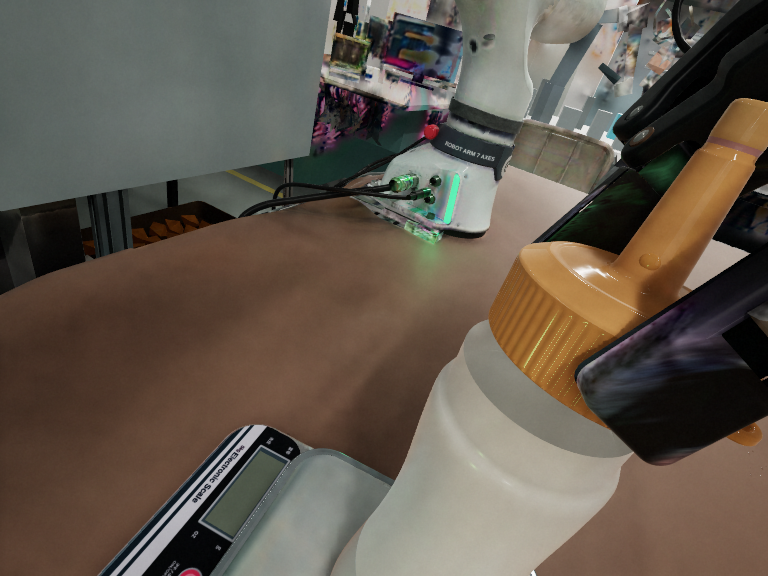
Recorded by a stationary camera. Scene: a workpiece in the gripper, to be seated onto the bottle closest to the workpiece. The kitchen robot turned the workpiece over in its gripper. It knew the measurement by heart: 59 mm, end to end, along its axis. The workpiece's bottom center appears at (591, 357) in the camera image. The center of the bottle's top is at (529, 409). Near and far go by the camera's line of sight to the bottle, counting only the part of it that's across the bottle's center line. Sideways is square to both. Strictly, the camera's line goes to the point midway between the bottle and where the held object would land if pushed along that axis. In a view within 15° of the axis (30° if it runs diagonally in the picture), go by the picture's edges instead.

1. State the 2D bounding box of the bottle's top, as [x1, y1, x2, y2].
[442, 347, 622, 497]
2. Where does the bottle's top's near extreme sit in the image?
(490, 464)
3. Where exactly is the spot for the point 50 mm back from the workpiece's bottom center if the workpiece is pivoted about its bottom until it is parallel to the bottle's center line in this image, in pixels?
(728, 155)
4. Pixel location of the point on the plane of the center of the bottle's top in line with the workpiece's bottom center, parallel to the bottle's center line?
(550, 417)
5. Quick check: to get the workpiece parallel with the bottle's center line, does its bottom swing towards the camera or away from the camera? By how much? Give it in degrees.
away, 5°
